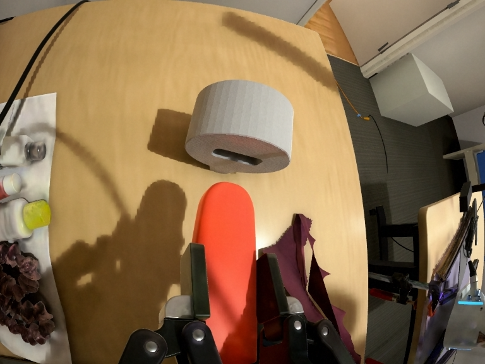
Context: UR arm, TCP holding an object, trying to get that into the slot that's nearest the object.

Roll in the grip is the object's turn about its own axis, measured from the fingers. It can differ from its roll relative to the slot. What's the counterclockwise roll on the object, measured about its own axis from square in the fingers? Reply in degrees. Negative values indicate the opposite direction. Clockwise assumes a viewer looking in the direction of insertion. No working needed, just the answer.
0
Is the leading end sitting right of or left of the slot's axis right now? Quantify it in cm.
left, 0.33 cm
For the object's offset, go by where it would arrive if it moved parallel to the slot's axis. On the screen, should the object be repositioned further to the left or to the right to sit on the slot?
It should be repositioned further to the right.
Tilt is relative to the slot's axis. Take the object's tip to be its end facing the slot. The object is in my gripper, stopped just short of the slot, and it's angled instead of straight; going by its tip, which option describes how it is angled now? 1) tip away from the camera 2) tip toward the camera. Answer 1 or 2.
1
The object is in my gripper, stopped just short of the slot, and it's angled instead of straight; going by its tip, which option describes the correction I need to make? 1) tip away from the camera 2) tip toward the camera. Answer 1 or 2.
2
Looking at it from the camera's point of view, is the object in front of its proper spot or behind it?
front
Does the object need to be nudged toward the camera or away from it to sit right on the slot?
Away from it
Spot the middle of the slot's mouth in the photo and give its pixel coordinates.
[237, 157]
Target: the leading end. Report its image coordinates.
[227, 186]
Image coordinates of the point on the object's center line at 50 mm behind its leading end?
[223, 264]
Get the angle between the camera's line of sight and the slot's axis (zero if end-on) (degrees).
71°
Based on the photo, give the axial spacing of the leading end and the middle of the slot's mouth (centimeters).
2.68 cm
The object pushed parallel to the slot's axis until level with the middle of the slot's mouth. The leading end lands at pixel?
[233, 148]
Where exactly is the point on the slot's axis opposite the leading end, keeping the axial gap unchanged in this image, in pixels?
[231, 192]
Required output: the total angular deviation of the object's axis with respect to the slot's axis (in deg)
14°
